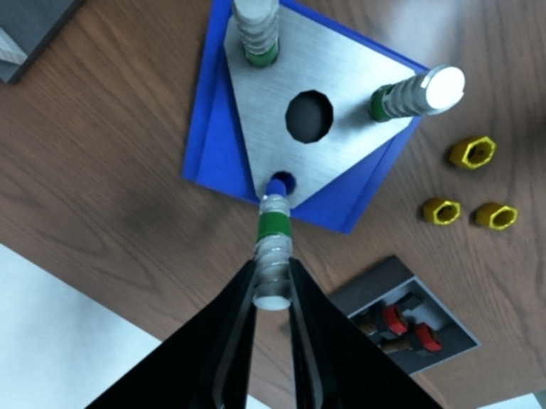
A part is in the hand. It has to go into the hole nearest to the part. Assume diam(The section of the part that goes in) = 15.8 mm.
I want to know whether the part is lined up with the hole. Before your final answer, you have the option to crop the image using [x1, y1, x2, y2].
[200, 120, 310, 230]
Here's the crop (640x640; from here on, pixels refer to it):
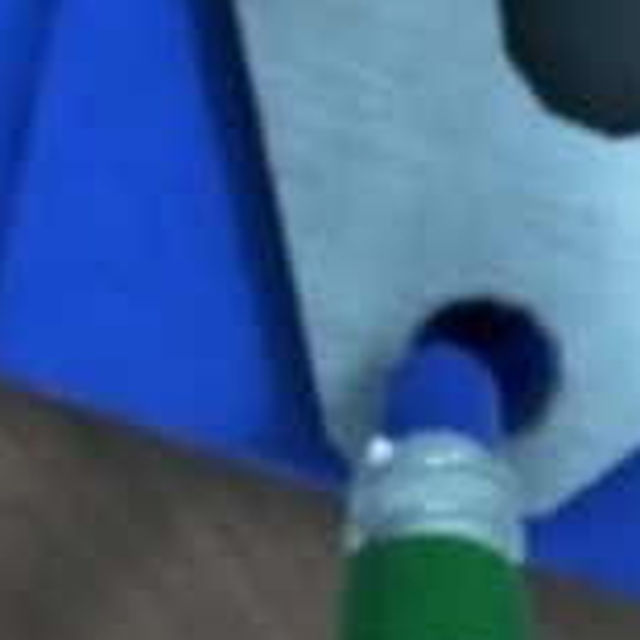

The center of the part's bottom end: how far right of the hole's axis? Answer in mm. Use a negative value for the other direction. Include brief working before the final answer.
Leading end at (438, 384), hole at (480, 374)
Gap along the axis ≈ 5.7 mm
Pushed straight in, it lands at (438, 373)
Its miss has a component of 41.1 px left
Scale that way ≈ 7.12 px/mm
Offset = 41.1 / 7.12 = 5.8 mm
Final answer: -5.8

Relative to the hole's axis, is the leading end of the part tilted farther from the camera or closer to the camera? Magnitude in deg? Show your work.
Leading end at (438, 384)
30 mm back along its center line: (434, 539)
If it were straight, that would be at (437, 462)
The difference has a component of 82.4 px farther from the camera
At about 8.31 px/mm, that's 82.4 / 8.31 = 9.9 mm
Its tail end leans asin(9.9 / 30) = 19° that way, so its leading end points closer to the camera
Final answer: closer, 19 degrees

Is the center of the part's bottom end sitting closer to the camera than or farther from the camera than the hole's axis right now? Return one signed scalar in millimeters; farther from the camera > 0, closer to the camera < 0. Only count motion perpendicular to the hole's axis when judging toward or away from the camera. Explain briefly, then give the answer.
Leading end at (438, 384), hole at (480, 374)
Gap along the axis ≈ 5.7 mm
Pushed straight in, it lands at (438, 373)
Its miss has a component of 3.8 px closer to the camera
Scale that way ≈ 6.89 px/mm
Offset = 3.8 / 6.89 = 0.6 mm
Final answer: -0.6

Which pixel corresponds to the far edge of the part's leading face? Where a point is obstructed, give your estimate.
(442, 426)

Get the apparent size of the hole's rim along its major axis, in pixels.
159 px

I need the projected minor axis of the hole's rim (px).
152 px

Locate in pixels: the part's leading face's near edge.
(435, 340)

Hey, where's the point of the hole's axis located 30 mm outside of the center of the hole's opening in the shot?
(488, 446)

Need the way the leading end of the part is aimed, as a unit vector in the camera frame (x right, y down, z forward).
[0.03, -0.66, 0.75]

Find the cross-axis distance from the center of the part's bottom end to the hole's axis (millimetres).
5.8 mm
